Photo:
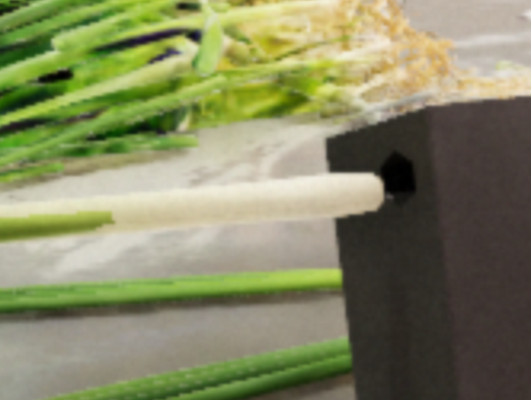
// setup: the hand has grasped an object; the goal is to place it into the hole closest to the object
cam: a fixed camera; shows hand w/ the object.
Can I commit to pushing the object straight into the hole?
No. Tilt the object's back end 2 degrees down in the image and 3 degrees towards the camera, pivoting on its leading end. Move the object 1.6 mm up in the image and 1.2 mm towards the camera. Then slide it straight in.
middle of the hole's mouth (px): (397, 178)
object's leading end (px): (381, 191)
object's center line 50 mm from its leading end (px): (83, 217)
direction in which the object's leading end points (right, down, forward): [0.96, -0.12, 0.25]
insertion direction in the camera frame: [0.94, -0.16, 0.31]
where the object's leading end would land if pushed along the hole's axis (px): (394, 189)
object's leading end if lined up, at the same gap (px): (384, 180)
